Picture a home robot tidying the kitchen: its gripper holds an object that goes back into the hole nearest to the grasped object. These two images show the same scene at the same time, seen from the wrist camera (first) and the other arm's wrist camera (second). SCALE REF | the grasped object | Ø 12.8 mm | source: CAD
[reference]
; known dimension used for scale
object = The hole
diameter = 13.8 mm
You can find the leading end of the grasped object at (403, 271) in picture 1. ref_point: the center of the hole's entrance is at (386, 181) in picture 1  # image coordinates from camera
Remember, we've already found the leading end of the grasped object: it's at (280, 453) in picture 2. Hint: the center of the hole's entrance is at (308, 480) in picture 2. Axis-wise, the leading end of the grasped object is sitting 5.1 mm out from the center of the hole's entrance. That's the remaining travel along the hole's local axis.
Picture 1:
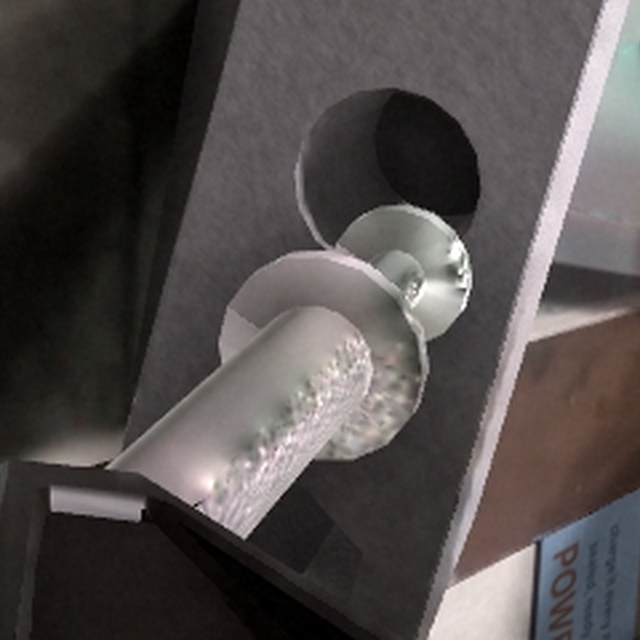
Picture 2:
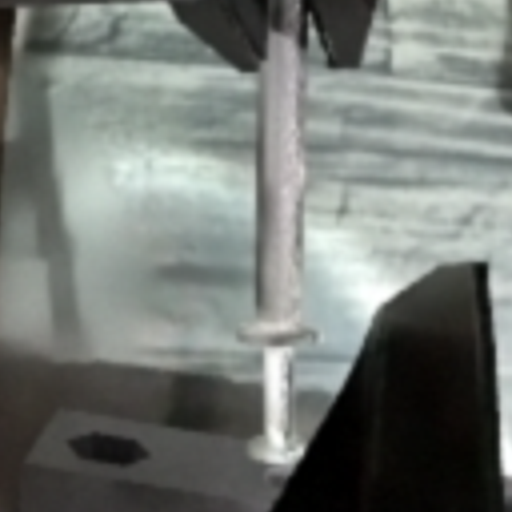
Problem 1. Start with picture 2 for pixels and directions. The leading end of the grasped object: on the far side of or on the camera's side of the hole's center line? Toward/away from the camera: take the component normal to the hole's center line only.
Camera's side

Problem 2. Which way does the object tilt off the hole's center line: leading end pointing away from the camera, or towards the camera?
Towards

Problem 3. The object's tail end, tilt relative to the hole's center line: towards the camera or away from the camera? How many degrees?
Away, 4 degrees

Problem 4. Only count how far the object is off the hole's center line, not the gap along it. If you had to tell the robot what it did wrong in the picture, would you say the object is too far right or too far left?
I'd say it's too far left.

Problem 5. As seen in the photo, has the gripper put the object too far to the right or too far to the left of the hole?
It has put it too far to the left.

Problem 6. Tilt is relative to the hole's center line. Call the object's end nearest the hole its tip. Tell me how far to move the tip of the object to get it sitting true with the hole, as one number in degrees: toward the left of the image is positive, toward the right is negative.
9°
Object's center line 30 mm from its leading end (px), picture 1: (249, 429)
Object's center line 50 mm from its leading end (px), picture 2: (282, 113)
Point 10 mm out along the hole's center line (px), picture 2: (317, 419)
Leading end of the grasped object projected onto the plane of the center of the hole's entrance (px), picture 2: (275, 484)
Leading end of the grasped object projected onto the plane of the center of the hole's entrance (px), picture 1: (414, 260)
